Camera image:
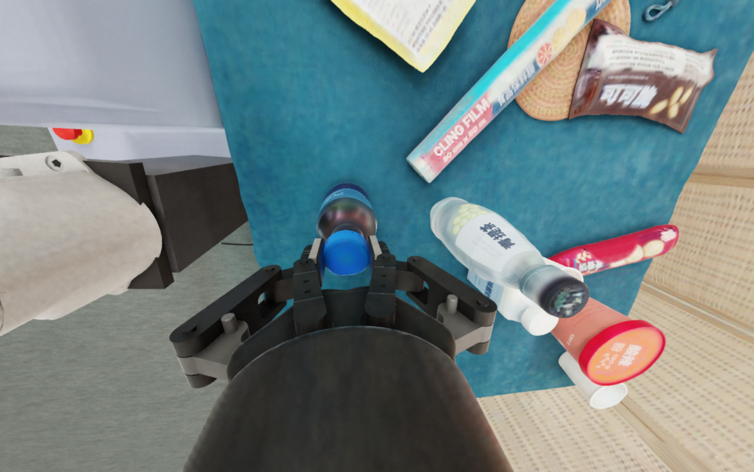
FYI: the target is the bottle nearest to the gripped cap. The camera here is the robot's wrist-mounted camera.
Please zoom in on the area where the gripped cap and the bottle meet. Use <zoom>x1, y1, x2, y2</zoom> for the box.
<zoom>290, 200, 390, 300</zoom>
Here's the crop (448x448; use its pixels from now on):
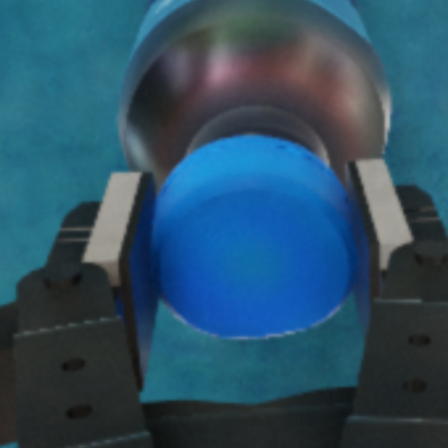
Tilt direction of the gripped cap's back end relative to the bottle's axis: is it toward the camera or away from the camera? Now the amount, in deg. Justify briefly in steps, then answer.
Leading end at (253, 222)
10 mm back along its center line: (253, 253)
If it were straight, that would be at (252, 247)
The difference has a component of 6.2 px away from the camera
At about 5.42 px/mm, that's 6.2 / 5.42 = 1.1 mm
Its back end leans asin(1.1 / 10) = 6° that way, so its leading end points toward the camera
So: Away, 6°
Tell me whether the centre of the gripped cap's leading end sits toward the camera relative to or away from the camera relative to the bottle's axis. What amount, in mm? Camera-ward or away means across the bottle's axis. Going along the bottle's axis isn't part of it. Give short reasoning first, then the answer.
Leading end at (253, 222), bottle at (256, 199)
Gap along the axis ≈ 14.7 mm
Pushed straight on, it lands at (254, 189)
Its miss has a component of 9.4 px toward the camera
Scale that way ≈ 4.89 px/mm
Offset = 9.4 / 4.89 = 1.9 mm
So: Toward, 1.9 mm
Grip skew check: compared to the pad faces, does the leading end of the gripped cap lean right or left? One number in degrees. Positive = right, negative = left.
1
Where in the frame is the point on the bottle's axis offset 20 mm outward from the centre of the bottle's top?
(254, 245)
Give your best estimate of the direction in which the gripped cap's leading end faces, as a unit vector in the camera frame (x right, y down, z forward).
[-0.11, -0.47, 0.88]
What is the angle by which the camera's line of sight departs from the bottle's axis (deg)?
23°
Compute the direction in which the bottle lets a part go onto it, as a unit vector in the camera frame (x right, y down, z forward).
[-0.11, -0.37, 0.92]
